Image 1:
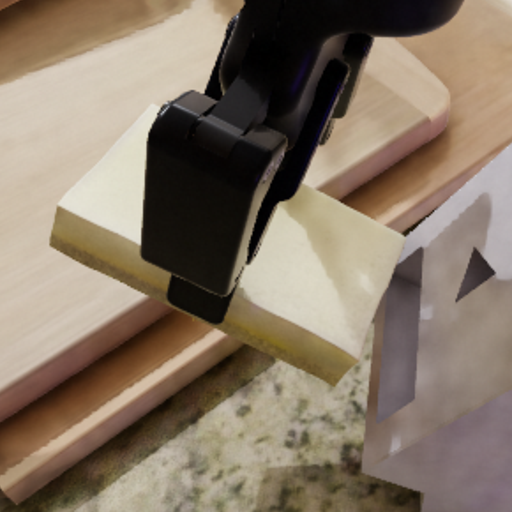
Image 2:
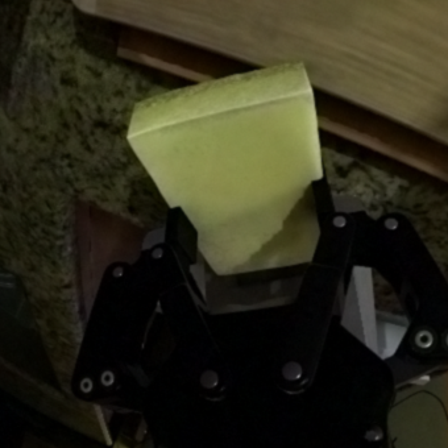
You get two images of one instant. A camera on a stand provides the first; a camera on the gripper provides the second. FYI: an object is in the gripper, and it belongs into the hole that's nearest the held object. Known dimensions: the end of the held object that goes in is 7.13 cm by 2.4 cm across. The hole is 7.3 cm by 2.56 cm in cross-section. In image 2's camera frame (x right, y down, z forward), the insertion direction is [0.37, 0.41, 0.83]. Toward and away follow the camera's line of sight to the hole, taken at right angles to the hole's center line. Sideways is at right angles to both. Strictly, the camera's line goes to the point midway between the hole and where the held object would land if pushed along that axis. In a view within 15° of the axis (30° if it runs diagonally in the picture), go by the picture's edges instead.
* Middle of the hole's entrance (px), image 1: [400, 329]
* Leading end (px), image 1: [375, 309]
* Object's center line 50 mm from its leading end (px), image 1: [260, 249]
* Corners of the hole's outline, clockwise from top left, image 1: [388, 272], [423, 242], [416, 400], [375, 425]
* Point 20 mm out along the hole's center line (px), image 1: [357, 310]
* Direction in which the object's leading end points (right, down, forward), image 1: [0.88, 0.46, 0.12]
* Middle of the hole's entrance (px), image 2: [272, 261]
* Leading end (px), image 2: [273, 252]
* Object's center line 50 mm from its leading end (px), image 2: [253, 202]
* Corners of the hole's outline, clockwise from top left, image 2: [222, 254], [324, 228], [331, 268], [225, 291]
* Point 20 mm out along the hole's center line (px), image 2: [258, 254]
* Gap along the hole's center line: 11.0 mm
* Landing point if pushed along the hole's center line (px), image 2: [280, 256]
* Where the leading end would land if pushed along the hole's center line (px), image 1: [398, 319]

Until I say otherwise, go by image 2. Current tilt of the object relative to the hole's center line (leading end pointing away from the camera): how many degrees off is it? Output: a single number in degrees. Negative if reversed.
3

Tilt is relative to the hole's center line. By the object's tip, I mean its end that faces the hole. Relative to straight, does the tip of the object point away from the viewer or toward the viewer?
away

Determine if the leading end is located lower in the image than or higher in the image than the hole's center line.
Higher

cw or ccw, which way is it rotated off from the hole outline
ccw

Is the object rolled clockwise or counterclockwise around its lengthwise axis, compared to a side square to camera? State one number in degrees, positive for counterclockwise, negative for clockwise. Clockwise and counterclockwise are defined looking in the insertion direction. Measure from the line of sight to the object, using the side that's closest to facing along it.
-13

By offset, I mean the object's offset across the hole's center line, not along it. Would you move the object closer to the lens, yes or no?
No

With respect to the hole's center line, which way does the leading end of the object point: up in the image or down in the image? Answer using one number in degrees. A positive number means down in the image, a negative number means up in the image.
18

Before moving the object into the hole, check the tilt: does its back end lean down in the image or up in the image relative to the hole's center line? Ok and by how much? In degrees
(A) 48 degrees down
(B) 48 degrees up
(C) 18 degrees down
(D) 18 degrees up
D

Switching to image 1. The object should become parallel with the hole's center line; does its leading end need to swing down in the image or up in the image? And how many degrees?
Up, 3 degrees

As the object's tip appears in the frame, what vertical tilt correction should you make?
Tip tilted up
